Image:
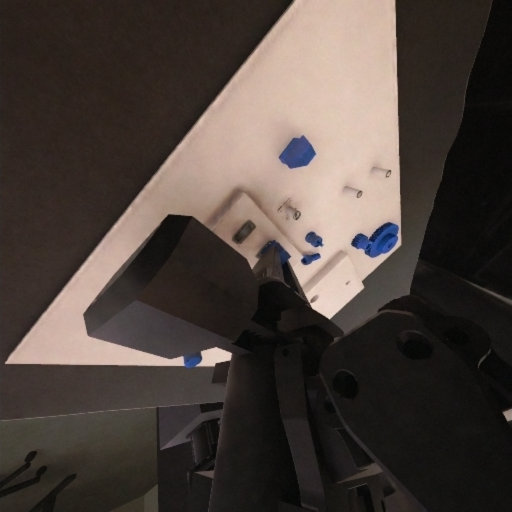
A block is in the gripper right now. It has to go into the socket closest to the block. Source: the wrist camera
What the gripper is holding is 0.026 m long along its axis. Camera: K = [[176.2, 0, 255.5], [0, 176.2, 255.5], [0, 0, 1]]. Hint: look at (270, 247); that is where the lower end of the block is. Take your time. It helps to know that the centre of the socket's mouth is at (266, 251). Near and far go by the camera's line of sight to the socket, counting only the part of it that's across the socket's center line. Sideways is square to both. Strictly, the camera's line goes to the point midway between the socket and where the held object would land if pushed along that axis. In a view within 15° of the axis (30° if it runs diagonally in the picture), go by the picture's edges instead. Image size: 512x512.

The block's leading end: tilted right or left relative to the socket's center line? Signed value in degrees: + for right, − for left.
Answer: 6
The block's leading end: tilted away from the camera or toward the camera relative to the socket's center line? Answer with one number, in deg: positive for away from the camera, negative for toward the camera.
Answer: 13
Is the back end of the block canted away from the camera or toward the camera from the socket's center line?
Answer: Toward
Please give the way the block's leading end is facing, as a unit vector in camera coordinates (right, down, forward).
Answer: [-0.23, -0.49, 0.84]
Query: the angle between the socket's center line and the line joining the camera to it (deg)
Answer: 45
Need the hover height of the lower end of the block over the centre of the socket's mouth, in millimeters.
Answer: 2.3
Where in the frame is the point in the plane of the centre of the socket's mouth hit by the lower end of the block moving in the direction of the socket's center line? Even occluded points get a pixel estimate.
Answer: (269, 246)
